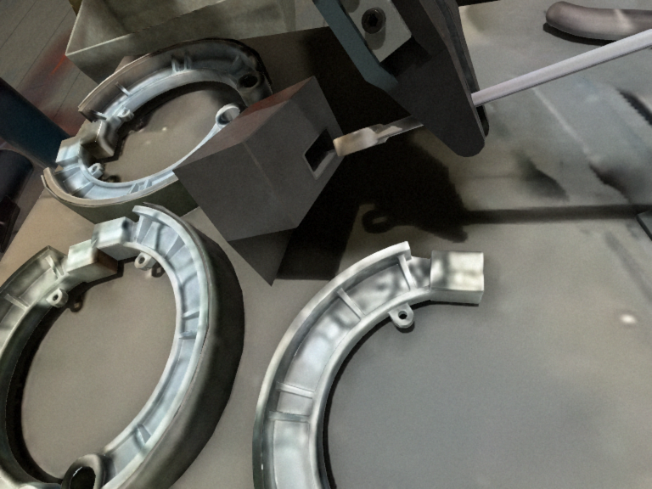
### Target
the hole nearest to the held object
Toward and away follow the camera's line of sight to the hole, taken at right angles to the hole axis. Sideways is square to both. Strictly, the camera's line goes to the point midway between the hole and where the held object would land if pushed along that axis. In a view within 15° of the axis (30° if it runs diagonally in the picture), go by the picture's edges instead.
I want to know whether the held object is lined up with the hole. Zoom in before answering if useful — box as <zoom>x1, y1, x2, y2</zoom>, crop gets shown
<zoom>240, 0, 510, 270</zoom>
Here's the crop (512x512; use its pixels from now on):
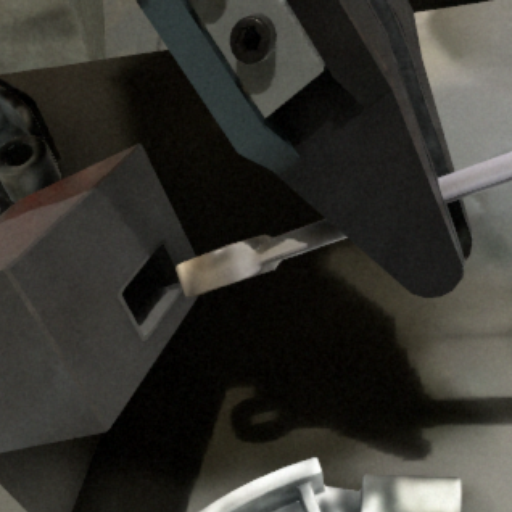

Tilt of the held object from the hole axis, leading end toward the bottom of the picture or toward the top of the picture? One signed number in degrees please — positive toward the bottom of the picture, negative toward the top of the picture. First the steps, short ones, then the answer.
Leading end at [187, 280]
30 mm back along its center line: [345, 225]
If it were straight, that would be at [347, 229]
The difference has a component of 4.8 px toward the top of the picture
At about 6.61 px/mm, that's 4.8 / 6.61 = 0.7 mm
Its back end leans asin(0.7 / 30) = 1° that way, so its leading end points toward the bottom of the picture
So: +1

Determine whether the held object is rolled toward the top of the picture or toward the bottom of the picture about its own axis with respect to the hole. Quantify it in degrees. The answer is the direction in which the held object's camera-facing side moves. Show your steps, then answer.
Across its leading end, its midline runs from [182, 264] to [192, 297]
Matched to the hole, that would run from [179, 266] to [194, 295]
So it's rolled about 21° toward the top of the picture
So: Up, 21°

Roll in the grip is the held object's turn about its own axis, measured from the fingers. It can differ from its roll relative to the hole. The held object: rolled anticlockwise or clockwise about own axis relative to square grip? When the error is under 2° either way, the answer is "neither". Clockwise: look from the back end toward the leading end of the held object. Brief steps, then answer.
Across its leading end, its midline runs from [182, 264] to [192, 297]
Square in the fingers, that would run from [180, 265] to [194, 295]
So it's rolled about 16° clockwise
So: Clockwise
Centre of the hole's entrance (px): [154, 288]
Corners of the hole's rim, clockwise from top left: [162, 241], [183, 284], [145, 338], [120, 293]
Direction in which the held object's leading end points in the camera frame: [-0.80, 0.14, 0.58]
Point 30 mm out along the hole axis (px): [300, 240]
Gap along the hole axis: 8.7 mm
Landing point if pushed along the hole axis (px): [148, 293]
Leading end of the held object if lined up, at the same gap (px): [192, 275]
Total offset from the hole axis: 2.5 mm
